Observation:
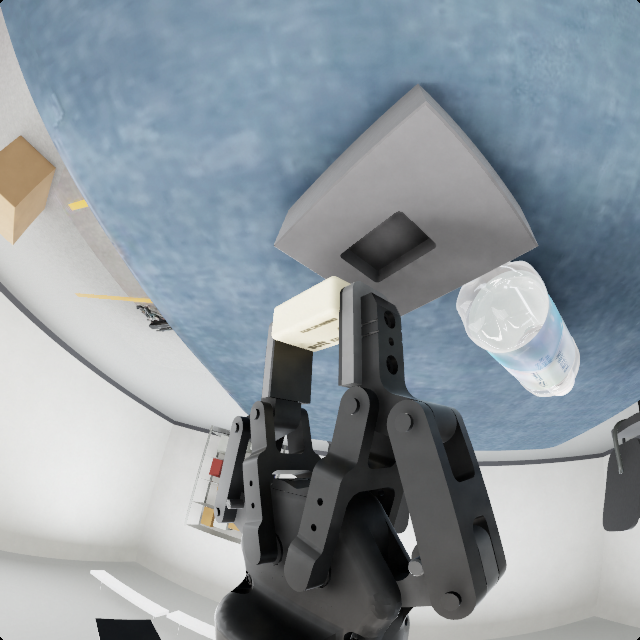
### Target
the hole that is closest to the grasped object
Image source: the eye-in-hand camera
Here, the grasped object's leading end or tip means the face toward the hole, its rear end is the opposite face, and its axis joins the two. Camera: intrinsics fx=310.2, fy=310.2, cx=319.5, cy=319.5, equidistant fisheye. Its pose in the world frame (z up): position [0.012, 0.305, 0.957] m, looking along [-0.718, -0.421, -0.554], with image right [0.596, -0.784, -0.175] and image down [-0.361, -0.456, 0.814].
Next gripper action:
Tilt the grasped object's rear end 8° left and 11° towards the camera, pivoting on its leading end. Roll it 5° counterclockwise, as seen from its rear end. Shift the grasped object 25.6 mm right and 5.1 mm towards the camera. Then guide it straight in.

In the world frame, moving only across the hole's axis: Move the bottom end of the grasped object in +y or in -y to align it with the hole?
-y

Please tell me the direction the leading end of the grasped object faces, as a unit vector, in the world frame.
[0.06, 0.22, -0.97]

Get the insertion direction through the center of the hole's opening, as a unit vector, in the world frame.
[0.00, 0.00, -1.00]

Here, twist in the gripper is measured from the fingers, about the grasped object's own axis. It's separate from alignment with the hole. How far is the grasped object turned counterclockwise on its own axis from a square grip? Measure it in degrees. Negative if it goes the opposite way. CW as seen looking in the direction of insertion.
0

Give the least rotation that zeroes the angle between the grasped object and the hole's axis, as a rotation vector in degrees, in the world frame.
[-13, 4, 0]
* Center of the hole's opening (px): [387, 250]
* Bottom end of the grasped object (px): [323, 301]
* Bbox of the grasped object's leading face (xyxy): [273, 272, 378, 322]
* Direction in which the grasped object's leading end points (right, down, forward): [0.04, -0.91, 0.40]
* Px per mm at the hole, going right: 2.1

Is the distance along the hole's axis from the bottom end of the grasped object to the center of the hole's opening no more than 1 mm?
No
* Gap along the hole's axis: 32.4 mm
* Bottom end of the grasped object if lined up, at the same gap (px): [384, 302]
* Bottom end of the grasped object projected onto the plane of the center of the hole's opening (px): [334, 250]
